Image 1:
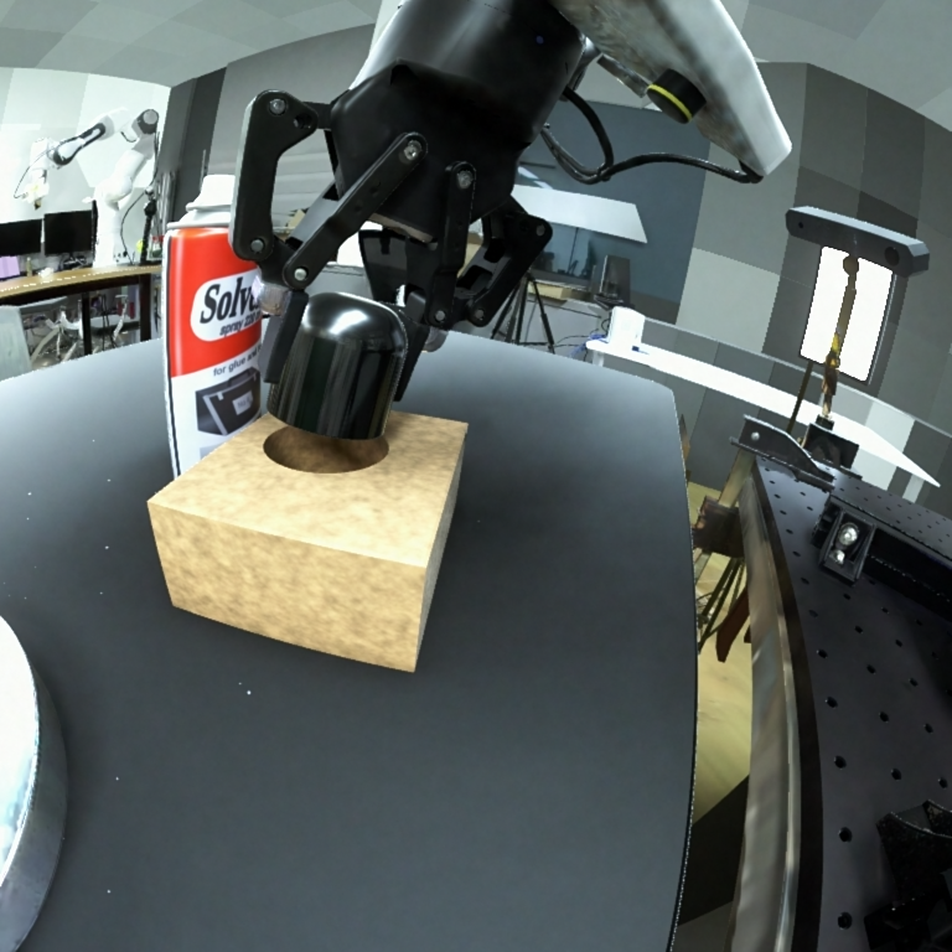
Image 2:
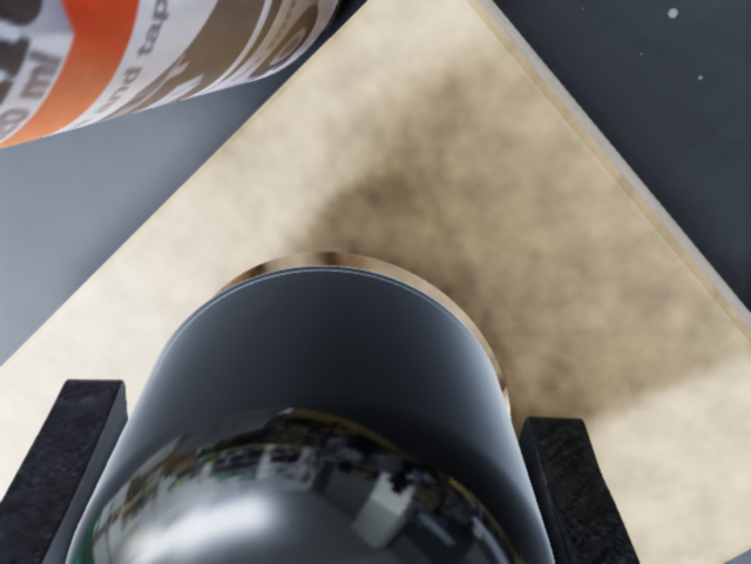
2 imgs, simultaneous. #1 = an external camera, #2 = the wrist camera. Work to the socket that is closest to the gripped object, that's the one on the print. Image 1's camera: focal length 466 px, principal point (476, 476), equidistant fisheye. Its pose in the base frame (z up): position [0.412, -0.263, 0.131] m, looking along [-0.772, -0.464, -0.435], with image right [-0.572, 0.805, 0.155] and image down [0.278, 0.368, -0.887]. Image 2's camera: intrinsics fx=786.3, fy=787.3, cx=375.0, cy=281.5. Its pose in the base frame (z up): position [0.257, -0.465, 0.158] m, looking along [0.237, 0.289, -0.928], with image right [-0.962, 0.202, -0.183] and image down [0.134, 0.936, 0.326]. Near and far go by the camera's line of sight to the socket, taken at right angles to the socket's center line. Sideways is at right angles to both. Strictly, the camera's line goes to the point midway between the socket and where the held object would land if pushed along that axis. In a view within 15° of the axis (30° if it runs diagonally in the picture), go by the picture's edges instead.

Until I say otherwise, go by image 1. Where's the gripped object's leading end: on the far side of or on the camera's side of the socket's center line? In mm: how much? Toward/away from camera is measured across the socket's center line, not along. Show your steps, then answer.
Image 1: leading end at (325, 416), socket at (326, 444)
Image 2: leading end at (324, 435), socket at (337, 415)
Let g be the gap along the axis, d the offset away from image 1's camera, and s the offset to the right in image 1
s ≈ -0.6 mm
In image 1 it looks 11.8 mm out along the axis: 0.92 g + 0.4 d = 11.8
In image 2 it looks 3.4 mm out along the axis: 0.53 g - 0.85 d + 0.05 s = 3.4
Solving: g = 11.5 mm, d = 3.1 mm
Final answer: far side, 3.1 mm
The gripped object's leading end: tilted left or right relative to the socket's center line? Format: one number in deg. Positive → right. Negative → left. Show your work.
Leading end at (325, 416)
50 mm back along its center line: (356, 302)
If it were straight, that would be at (332, 299)
The difference has a component of 24.2 px right
At about 2.46 px/mm, that's 24.2 / 2.46 = 9.8 mm
Its back end leans asin(9.8 / 50) = 11° that way, so its leading end points left
Final answer: -11
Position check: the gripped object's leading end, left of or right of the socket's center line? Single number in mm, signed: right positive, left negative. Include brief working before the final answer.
Leading end at (325, 416), socket at (326, 444)
Gap along the axis ≈ 11.5 mm
Pushed straight in, it lands at (324, 441)
Its miss has a component of 1.4 px left
Scale that way ≈ 2.27 px/mm
Offset = 1.4 / 2.27 = 0.6 mm
Final answer: -0.6
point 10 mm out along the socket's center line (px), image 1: (326, 422)
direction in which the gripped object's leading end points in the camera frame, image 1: [-0.32, 0.90, 0.30]
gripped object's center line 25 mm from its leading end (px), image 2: (317, 550)
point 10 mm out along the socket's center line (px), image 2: (322, 447)
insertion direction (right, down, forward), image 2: [0.18, -0.33, 0.93]
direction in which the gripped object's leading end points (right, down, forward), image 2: [-0.02, -0.36, 0.93]
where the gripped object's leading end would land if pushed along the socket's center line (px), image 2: (342, 398)
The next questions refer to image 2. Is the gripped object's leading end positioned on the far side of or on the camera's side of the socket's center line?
camera's side
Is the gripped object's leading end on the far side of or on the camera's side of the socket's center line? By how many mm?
camera's side, 3.1 mm
